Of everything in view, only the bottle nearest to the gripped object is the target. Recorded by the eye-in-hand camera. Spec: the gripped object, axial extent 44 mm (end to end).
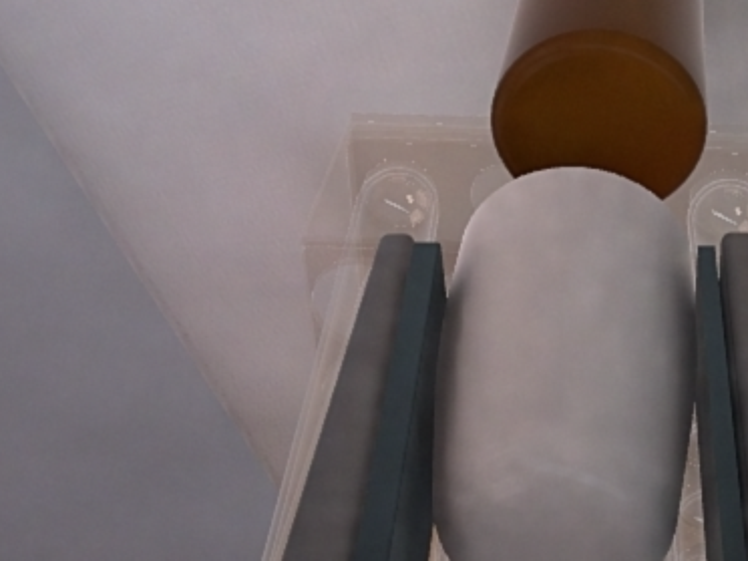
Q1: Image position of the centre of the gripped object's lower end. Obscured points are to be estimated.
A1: [575, 263]
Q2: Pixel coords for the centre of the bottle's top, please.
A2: [599, 136]
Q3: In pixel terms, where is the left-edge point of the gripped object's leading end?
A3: [460, 253]
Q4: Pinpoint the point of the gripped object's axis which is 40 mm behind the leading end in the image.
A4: [553, 519]
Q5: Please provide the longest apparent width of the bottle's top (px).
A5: 206 px
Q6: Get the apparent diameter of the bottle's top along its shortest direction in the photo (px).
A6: 175 px
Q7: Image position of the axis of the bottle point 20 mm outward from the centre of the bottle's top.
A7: [593, 220]
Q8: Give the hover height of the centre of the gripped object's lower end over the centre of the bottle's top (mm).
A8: 25.2 mm
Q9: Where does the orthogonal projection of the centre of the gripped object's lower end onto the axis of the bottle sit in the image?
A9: [591, 245]
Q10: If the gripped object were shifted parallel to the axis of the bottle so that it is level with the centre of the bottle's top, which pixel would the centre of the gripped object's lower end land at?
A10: [585, 152]
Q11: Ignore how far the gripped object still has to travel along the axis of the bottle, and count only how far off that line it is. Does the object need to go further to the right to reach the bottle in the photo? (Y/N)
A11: Y
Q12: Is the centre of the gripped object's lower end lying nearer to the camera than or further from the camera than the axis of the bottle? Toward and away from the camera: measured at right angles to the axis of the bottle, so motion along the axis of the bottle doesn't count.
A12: further
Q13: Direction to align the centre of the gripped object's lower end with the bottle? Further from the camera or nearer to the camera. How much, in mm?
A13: nearer, 3.0 mm
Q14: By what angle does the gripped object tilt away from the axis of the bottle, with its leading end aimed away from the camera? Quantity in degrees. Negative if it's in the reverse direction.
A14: 1
